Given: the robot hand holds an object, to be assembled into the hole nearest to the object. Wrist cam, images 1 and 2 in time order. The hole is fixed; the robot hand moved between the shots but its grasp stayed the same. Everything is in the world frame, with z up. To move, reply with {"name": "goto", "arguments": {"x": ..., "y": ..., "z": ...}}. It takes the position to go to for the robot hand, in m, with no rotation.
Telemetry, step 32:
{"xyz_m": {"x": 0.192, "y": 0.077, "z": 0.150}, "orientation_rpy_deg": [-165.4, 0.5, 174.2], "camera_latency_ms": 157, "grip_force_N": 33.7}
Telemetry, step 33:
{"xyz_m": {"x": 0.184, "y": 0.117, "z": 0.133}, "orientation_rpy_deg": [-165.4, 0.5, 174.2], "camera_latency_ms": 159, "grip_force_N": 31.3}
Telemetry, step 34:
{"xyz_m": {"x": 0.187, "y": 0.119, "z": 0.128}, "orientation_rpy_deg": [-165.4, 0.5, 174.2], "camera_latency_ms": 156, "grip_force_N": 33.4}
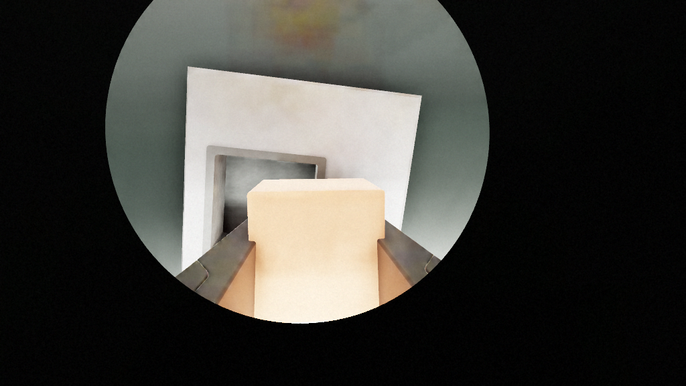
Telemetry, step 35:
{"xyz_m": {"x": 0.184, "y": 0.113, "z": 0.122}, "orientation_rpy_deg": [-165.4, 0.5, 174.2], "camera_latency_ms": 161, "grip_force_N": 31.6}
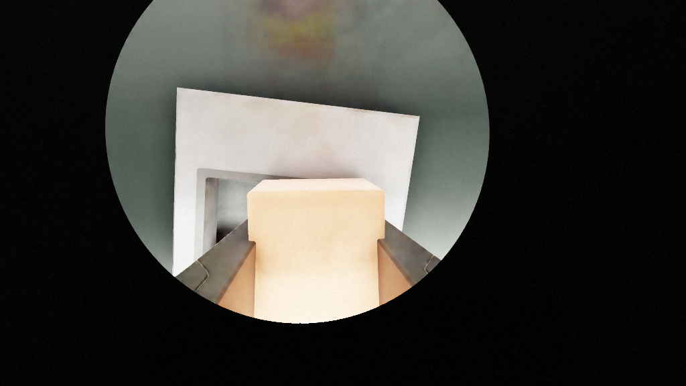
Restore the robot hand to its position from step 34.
{"name": "goto", "arguments": {"x": 0.187, "y": 0.119, "z": 0.128}}
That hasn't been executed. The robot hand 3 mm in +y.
{"name": "goto", "arguments": {"x": 0.184, "y": 0.116, "z": 0.122}}
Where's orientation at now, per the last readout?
[-165.4, 0.5, 174.2]
